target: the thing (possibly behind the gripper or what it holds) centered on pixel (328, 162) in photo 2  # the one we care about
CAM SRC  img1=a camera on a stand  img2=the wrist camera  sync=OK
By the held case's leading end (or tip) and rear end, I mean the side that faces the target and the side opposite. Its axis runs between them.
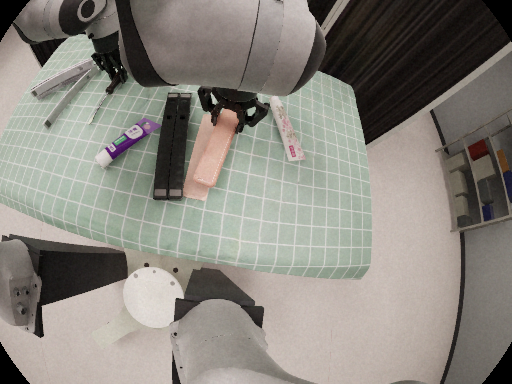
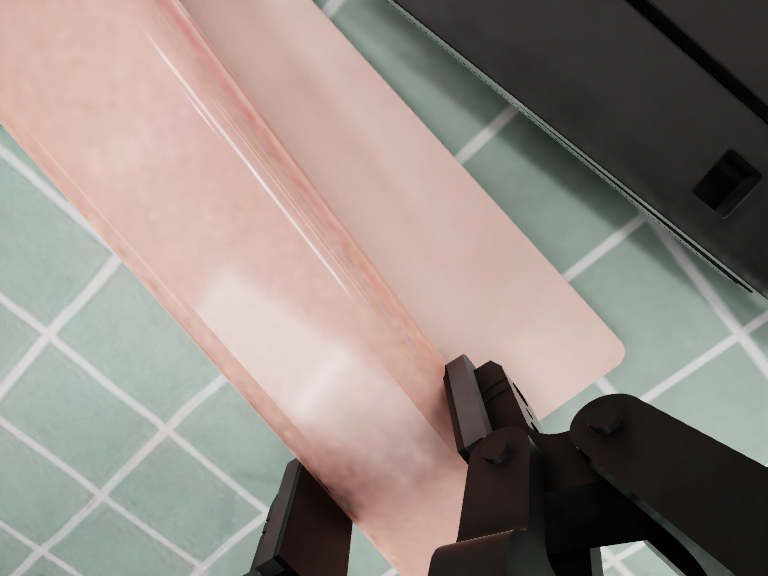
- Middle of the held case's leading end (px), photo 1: [219, 144]
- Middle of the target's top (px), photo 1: [204, 152]
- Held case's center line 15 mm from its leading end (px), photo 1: [220, 140]
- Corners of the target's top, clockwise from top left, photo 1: [203, 113], [224, 117], [206, 201], [181, 196]
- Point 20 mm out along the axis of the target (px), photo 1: [204, 148]
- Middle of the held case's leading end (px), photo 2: [296, 300]
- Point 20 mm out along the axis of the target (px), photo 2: [317, 171]
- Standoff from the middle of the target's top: 17.2 mm
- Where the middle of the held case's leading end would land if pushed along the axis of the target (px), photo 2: [307, 279]
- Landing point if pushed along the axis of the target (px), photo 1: [218, 148]
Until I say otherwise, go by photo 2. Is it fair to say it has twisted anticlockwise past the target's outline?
No
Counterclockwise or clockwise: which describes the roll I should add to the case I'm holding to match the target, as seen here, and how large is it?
Counterclockwise, 9°.
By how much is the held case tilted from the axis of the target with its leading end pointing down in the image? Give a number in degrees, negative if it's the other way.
2
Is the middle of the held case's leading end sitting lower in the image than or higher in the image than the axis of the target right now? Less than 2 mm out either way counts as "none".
Lower
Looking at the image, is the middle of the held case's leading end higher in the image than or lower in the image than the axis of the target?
Lower
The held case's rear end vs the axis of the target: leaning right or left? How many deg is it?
0°
